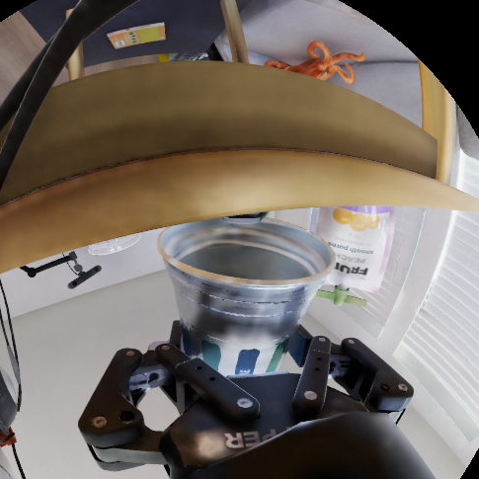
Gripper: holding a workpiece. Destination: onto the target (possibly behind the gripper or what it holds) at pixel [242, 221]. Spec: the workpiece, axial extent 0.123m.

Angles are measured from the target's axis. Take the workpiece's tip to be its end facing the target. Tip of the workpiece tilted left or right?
Right
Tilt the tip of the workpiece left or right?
Left
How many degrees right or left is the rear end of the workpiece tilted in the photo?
5° left.
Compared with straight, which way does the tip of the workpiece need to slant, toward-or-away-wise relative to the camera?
Toward the camera
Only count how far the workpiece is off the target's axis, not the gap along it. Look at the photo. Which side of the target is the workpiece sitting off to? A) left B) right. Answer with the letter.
B
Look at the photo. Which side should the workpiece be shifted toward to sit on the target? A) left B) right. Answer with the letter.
A
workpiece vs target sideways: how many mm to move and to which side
2.7 mm, left
